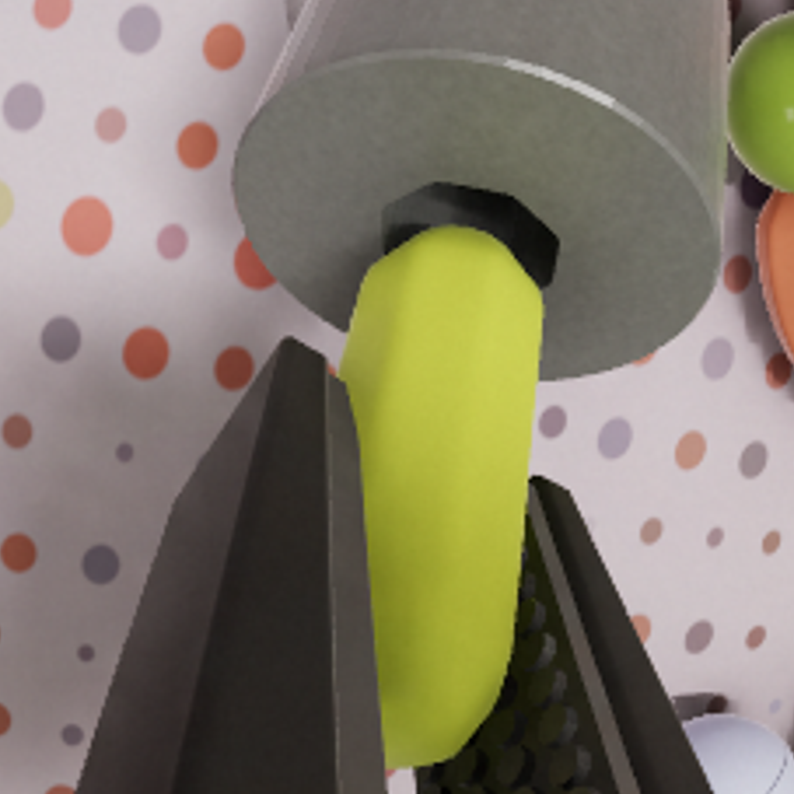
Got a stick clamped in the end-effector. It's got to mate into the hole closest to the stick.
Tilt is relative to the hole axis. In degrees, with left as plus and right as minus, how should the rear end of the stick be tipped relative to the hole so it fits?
+2°
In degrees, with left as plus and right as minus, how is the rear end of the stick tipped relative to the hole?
-2°
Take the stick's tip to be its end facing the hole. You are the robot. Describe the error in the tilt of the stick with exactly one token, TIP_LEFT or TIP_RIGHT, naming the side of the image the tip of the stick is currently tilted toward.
TIP_LEFT
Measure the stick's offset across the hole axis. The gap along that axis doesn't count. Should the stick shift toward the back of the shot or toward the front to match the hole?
Toward the front
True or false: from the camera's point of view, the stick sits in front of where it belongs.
False
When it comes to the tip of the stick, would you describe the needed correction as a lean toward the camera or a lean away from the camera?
Toward
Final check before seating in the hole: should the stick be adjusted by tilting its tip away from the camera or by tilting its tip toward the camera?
It should be adjusted by tilting its tip 13° toward the camera.
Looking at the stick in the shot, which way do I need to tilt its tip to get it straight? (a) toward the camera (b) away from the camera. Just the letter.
a
